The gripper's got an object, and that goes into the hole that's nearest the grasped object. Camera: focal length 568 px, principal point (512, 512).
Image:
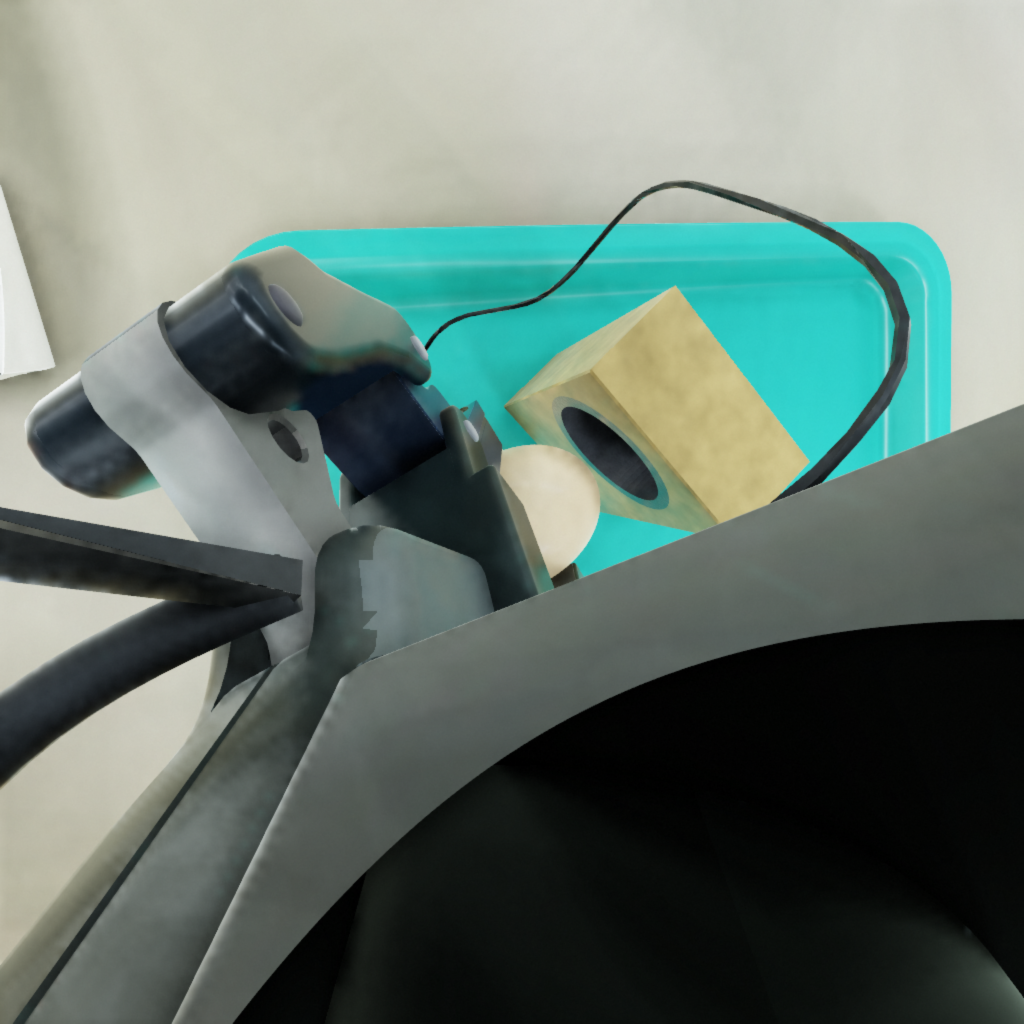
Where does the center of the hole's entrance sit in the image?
(607, 454)
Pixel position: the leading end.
(591, 474)
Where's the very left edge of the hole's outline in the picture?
(561, 410)
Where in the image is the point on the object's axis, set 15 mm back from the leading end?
(550, 498)
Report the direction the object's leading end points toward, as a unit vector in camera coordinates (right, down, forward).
[0.86, -0.51, 0.05]
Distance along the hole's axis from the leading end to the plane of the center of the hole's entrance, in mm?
10.8 mm
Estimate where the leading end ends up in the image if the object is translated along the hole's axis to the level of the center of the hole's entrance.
(614, 450)
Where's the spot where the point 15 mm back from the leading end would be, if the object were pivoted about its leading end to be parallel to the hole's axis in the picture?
(558, 507)
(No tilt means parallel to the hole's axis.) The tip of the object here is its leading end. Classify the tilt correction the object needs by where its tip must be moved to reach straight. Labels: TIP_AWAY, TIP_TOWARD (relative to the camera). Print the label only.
TIP_AWAY
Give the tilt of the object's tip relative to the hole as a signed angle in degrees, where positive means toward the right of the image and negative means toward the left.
+14°
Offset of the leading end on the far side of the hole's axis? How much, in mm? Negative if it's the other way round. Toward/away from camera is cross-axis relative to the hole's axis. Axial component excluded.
-8.7
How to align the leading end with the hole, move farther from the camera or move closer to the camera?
farther
